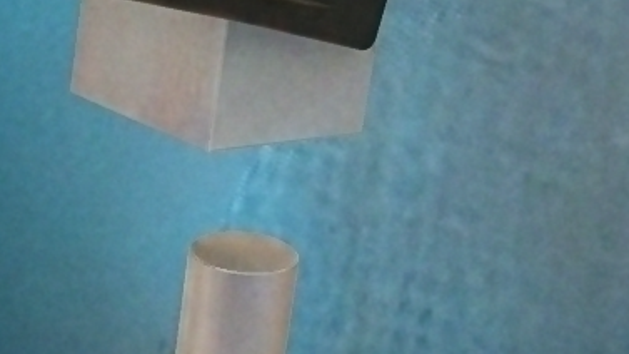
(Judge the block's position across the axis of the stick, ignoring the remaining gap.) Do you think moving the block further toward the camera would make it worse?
No
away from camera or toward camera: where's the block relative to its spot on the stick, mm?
away from camera, 2.6 mm
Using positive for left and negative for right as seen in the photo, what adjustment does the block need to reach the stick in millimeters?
-5.9 mm
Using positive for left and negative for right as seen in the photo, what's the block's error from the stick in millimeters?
+5.9 mm
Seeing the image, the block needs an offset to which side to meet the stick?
The right
